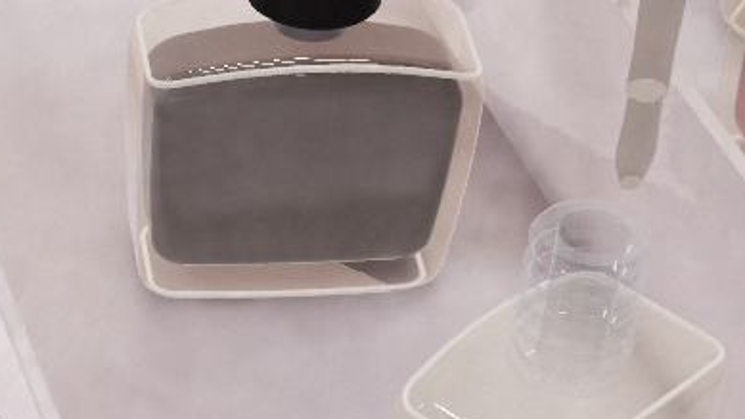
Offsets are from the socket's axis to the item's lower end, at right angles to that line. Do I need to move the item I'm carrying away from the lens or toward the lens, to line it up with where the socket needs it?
I need to move it toward the lens.
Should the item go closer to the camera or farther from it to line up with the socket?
Closer
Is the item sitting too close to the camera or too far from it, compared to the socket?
Too far
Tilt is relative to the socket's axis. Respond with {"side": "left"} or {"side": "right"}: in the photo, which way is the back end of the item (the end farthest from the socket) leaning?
{"side": "left"}
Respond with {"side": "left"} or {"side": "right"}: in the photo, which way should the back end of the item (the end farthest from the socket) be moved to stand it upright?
{"side": "right"}
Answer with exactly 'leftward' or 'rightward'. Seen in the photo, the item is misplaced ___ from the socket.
rightward
